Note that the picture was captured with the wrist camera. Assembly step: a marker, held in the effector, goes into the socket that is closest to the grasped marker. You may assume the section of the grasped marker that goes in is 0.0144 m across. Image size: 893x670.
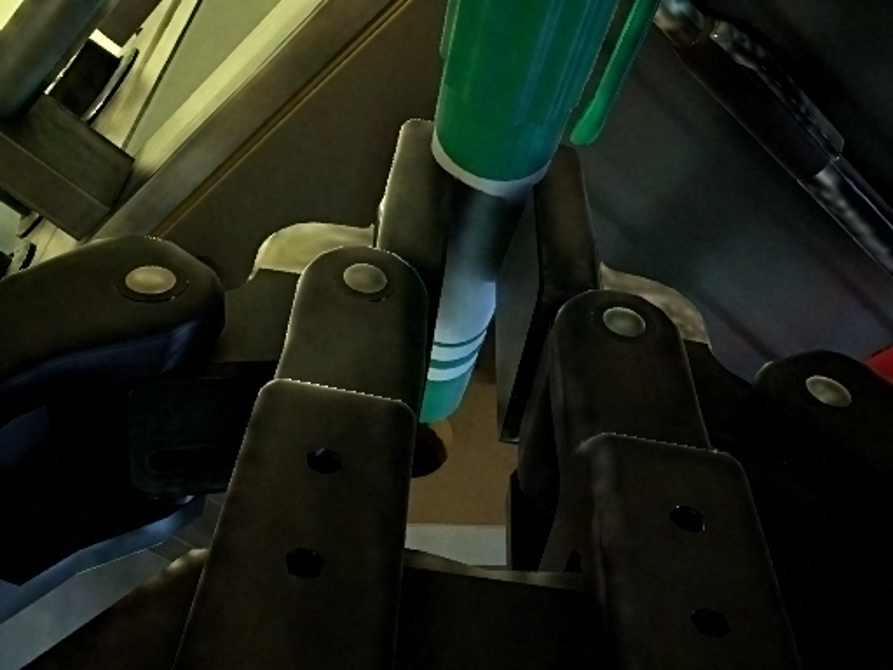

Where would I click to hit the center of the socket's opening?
[409, 436]
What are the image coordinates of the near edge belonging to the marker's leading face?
[415, 422]
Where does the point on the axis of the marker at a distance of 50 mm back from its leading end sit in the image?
[458, 266]
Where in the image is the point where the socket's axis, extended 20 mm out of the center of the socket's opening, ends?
[420, 395]
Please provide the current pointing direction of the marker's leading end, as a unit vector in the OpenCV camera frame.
[-0.12, 0.39, 0.91]
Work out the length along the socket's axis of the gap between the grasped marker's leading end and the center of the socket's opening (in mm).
14.5 mm
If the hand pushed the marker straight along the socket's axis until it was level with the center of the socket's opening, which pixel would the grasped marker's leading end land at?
[416, 416]
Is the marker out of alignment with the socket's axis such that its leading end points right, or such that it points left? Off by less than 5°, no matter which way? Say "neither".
neither
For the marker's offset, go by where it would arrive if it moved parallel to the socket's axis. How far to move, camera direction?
4.5 mm toward the camera.
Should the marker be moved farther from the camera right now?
No
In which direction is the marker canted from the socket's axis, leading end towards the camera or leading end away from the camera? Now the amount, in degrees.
Away, 4°
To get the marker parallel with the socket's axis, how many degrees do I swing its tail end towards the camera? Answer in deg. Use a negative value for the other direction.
-4
